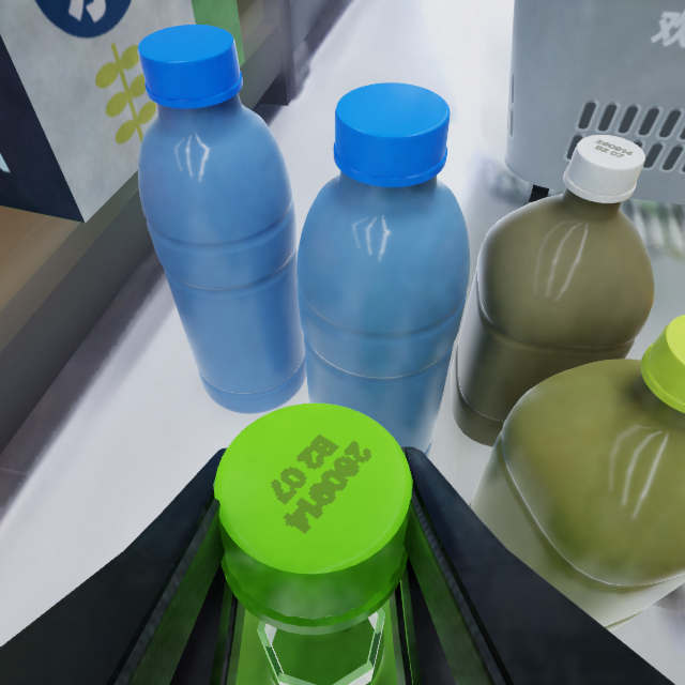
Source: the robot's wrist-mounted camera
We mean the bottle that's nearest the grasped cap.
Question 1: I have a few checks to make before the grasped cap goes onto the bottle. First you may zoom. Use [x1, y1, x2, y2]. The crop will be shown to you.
[110, 265, 530, 685]
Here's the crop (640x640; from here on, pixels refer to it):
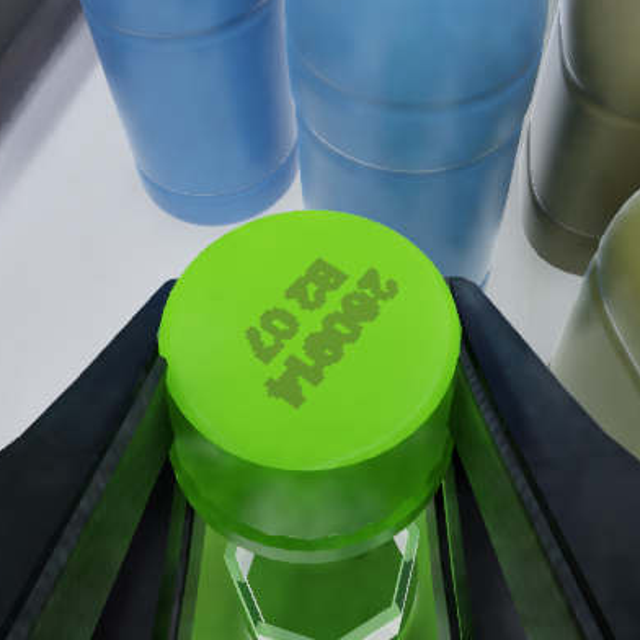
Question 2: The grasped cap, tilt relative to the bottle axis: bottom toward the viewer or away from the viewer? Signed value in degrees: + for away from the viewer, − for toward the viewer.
-6
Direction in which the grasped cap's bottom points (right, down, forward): [-0.02, 0.73, 0.68]
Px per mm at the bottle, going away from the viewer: 8.2
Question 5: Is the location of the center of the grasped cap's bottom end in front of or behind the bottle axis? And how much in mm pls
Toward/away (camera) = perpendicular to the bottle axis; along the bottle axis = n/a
7.5 mm behind
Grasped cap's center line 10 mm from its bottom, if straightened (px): [308, 374]
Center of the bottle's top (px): [322, 543]
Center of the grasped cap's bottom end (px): [312, 410]
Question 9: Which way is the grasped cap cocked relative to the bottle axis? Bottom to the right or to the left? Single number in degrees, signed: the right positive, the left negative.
-3
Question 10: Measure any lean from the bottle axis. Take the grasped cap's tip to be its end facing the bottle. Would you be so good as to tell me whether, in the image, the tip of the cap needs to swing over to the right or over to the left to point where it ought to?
It needs to swing 3° over to the right.
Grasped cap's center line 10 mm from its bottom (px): [311, 363]
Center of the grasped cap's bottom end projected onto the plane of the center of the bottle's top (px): [321, 483]
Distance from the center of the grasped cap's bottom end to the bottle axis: 7.5 mm
